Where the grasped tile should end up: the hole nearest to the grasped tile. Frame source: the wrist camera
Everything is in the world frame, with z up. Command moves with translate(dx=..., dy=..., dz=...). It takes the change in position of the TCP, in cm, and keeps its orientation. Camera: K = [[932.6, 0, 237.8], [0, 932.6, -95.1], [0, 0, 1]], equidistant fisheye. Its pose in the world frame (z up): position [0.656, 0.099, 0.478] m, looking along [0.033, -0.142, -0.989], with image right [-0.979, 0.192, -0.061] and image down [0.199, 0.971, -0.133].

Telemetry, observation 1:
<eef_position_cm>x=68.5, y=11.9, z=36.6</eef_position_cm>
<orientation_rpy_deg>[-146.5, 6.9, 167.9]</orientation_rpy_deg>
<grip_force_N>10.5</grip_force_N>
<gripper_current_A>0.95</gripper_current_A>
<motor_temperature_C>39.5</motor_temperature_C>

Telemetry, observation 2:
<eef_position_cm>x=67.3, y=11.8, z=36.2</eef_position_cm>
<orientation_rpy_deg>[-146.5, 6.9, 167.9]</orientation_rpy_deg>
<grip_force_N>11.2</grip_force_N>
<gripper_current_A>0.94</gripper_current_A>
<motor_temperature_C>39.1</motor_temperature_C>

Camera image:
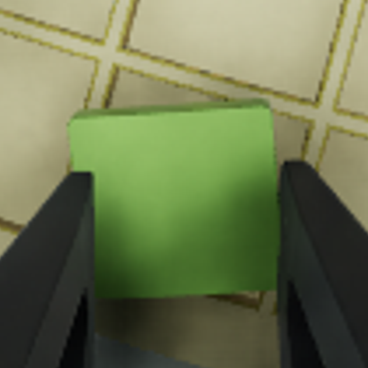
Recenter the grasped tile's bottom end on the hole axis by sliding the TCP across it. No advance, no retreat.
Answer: translate(dx=0.0, dy=0.0, dz=0.0)
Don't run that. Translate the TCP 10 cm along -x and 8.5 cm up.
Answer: translate(dx=-10.0, dy=0.0, dz=8.5)
